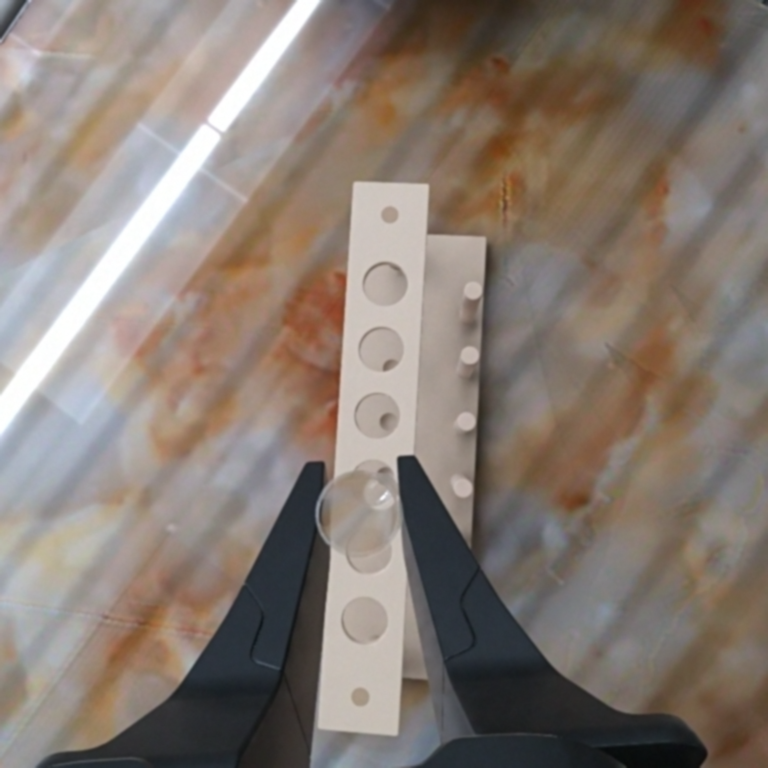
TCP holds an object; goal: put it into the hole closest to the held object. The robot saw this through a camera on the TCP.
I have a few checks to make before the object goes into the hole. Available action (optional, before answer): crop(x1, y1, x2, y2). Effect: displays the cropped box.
crop(310, 440, 440, 570)
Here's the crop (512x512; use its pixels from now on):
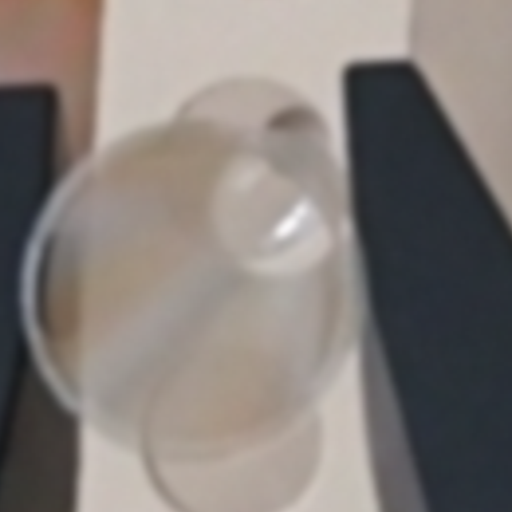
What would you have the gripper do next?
Swing the object's rear end 2.9 degrees left and 2.2 degrees toward the bottom of the picture, pivoting on its leading end. Shift the object 3 mm left and 4 mm toward the top of the picture. Then push it straight in.
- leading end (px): [278, 206]
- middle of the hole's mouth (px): [249, 170]
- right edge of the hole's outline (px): [340, 170]
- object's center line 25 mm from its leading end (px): [272, 212]
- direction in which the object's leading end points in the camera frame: [0.02, 0.12, 0.99]
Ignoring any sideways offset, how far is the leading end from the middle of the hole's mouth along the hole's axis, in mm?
Hard to tell when looking along the axis: about 0 to 8 mm. A look from the side would help.
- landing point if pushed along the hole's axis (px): [280, 204]
